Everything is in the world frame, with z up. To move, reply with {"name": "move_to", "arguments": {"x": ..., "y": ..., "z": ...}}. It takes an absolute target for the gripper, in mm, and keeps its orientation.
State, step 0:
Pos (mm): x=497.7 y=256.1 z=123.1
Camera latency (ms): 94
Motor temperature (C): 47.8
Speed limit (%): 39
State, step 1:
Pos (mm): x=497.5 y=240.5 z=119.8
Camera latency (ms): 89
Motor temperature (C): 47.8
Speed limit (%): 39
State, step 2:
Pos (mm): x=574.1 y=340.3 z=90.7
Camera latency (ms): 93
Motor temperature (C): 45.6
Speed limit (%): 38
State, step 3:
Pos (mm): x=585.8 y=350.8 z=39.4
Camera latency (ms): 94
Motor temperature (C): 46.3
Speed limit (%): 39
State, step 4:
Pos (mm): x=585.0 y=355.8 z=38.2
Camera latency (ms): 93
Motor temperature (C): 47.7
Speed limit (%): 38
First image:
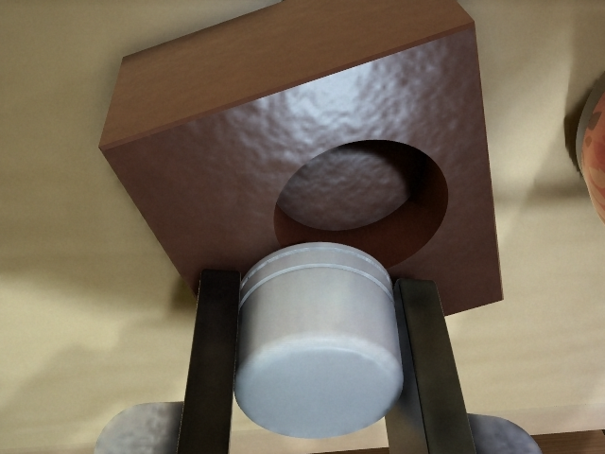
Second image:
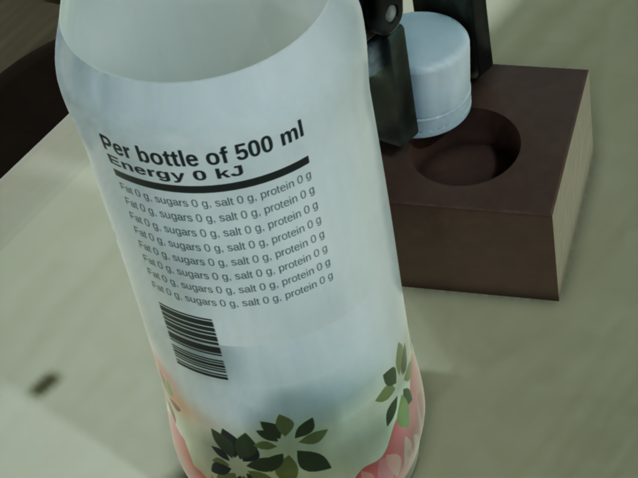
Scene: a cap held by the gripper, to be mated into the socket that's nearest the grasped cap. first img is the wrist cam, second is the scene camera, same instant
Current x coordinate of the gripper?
585.0 mm

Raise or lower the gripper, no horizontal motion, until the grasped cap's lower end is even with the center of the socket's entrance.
{"name": "move_to", "arguments": {"x": 585.0, "y": 355.8, "z": 36.7}}
